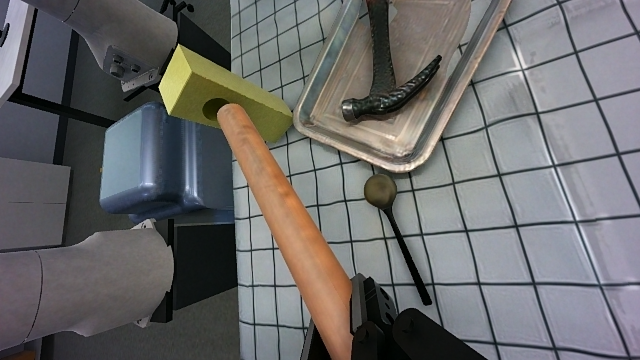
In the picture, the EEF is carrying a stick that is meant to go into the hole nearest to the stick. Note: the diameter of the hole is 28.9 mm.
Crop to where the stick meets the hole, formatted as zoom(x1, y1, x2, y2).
zoom(130, 0, 300, 170)
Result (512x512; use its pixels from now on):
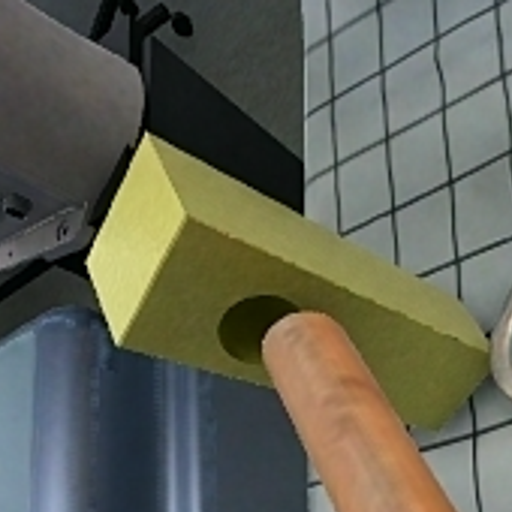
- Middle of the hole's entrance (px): [264, 331]
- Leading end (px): [306, 348]
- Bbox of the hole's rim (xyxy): [217, 295, 307, 364]
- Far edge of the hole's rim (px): [280, 361]
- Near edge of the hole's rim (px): [246, 298]
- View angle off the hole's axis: 41.1 degrees
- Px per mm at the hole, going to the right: 3.0
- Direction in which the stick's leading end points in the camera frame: [-0.51, -0.69, 0.51]
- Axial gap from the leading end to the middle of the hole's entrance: 19.0 mm
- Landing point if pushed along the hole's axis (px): [286, 311]

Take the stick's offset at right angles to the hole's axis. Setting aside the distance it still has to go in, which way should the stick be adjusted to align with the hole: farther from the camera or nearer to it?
Farther

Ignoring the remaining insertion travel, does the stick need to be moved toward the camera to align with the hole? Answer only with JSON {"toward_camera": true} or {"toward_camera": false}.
{"toward_camera": false}

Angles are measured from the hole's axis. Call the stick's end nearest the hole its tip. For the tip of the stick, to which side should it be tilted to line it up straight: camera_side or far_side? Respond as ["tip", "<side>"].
["tip", "camera_side"]
